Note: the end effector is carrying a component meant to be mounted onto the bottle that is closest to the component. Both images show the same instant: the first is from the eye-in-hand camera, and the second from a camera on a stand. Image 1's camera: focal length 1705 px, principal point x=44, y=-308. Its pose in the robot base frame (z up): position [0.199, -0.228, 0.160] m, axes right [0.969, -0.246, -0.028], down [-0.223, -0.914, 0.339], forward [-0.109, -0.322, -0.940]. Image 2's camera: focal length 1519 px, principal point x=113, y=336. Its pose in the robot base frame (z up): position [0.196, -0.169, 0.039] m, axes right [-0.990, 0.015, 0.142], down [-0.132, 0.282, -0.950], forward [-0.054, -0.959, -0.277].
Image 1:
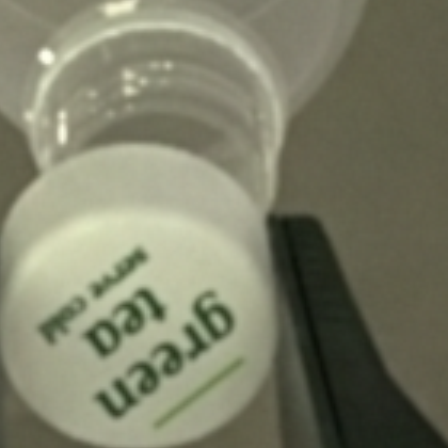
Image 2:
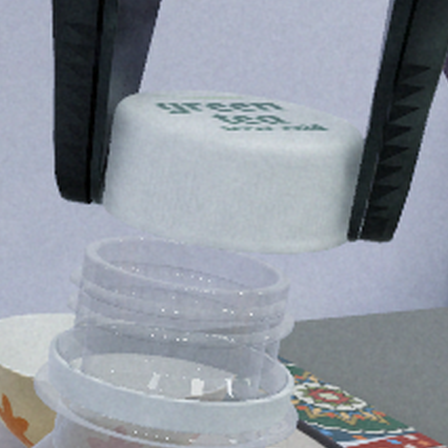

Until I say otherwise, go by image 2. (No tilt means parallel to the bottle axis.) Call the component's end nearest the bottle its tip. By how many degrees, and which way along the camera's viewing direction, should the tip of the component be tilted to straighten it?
4° toward the camera
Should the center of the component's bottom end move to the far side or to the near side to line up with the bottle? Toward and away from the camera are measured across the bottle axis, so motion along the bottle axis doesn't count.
Near side
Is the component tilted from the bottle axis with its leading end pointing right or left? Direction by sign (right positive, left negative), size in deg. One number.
1
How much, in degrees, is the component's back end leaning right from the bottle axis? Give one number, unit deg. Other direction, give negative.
-1
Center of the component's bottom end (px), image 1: x=134, y=264
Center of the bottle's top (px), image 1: x=159, y=196
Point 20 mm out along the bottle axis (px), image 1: x=166, y=317
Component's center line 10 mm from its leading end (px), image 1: x=137, y=321
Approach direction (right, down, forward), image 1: [0.03, -0.34, 0.94]
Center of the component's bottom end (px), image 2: x=226, y=216
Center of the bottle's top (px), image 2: x=187, y=262
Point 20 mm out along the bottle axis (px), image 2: x=214, y=95
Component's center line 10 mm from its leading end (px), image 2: x=237, y=135
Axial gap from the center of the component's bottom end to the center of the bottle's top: 5.3 mm
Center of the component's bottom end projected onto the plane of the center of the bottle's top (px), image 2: x=219, y=258
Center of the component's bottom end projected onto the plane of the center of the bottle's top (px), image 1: x=133, y=233
